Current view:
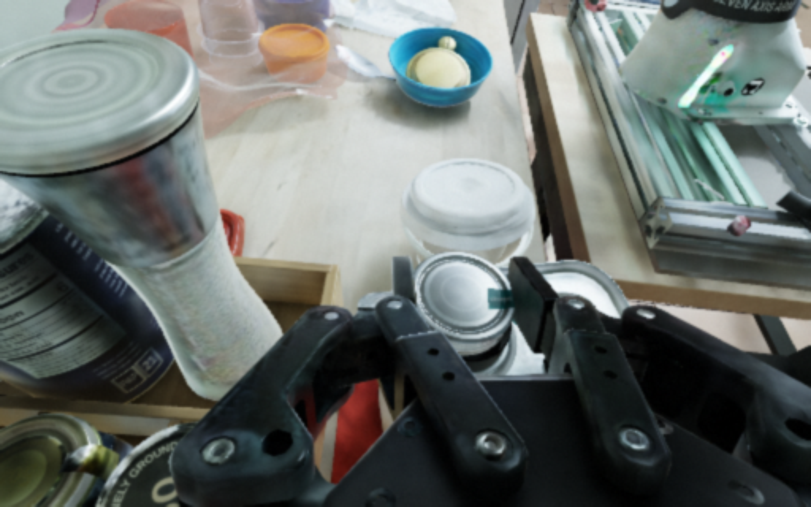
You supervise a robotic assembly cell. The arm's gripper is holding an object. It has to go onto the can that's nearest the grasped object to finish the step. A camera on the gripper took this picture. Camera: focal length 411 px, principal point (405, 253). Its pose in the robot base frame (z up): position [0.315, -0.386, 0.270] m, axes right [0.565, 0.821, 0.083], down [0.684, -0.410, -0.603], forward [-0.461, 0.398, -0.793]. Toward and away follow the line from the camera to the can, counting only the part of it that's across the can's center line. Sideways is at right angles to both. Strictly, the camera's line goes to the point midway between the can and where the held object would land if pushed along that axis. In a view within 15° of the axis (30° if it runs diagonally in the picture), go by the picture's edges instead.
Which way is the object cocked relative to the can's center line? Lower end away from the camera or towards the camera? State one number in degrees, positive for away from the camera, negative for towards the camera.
-3
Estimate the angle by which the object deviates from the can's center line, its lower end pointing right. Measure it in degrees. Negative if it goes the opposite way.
0
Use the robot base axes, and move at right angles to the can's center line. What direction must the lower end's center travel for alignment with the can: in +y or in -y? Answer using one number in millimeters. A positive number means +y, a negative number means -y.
3
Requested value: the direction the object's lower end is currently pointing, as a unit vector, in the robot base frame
[0.02, -0.04, -1.00]
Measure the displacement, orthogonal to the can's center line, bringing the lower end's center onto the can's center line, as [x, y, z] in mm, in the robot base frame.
[4.8, 2.8, 0.0]
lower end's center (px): (456, 309)
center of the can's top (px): (467, 318)
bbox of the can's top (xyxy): [421, 280, 512, 361]
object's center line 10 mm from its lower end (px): (461, 296)
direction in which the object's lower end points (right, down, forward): [-0.10, 0.63, 0.77]
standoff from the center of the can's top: 3 mm
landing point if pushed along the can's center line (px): (454, 313)
